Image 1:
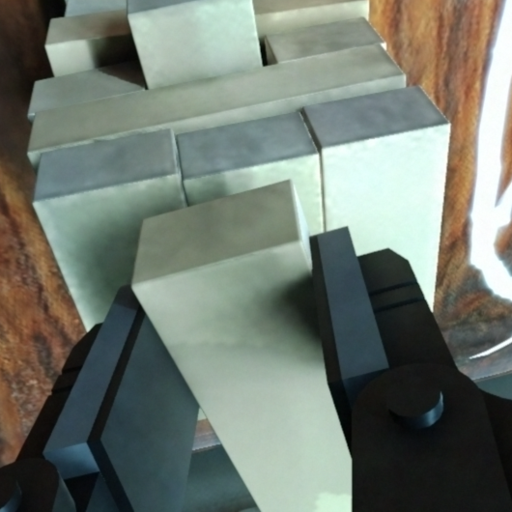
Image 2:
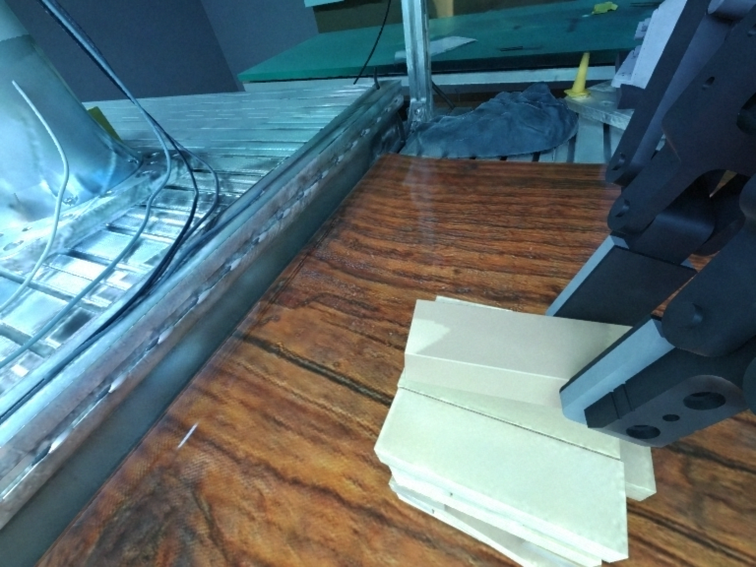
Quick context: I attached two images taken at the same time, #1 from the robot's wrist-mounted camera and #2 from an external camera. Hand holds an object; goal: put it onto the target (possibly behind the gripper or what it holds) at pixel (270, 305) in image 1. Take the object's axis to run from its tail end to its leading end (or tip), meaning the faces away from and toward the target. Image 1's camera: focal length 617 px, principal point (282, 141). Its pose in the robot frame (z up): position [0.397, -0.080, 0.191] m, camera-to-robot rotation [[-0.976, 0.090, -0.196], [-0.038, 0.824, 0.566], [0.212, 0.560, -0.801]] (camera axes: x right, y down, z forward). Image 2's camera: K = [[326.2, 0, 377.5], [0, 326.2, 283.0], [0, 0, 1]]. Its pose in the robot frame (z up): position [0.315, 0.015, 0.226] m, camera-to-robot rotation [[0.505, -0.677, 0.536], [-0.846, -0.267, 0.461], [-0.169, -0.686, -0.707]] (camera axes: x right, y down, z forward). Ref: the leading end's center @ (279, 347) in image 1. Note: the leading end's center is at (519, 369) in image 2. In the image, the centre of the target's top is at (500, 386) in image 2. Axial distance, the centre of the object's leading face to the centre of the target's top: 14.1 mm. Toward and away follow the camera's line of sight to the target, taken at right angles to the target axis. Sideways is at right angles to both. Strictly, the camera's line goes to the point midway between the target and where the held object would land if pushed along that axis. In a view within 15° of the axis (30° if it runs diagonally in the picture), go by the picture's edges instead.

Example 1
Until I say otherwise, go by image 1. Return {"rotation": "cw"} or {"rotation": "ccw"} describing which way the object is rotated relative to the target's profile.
{"rotation": "ccw"}

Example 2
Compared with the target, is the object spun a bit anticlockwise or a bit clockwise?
anticlockwise

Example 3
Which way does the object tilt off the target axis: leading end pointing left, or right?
Right

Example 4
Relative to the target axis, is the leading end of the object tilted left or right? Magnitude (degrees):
Right, 7°

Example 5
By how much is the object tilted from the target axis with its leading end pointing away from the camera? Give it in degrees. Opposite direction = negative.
4

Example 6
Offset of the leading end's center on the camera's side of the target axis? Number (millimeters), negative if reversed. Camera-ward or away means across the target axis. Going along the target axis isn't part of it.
4.7

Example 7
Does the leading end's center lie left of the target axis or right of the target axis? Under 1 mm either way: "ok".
ok
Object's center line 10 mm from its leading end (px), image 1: (283, 394)
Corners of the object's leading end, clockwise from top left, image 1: (140, 218), (291, 177), (379, 441), (270, 467)
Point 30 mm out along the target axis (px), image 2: (510, 341)
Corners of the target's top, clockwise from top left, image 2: (416, 334), (619, 386), (622, 460), (395, 385)
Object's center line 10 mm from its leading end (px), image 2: (526, 350)
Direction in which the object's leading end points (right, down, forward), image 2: [0.06, 0.76, 0.65]
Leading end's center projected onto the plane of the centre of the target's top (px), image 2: (514, 388)
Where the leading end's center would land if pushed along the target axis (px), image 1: (265, 291)
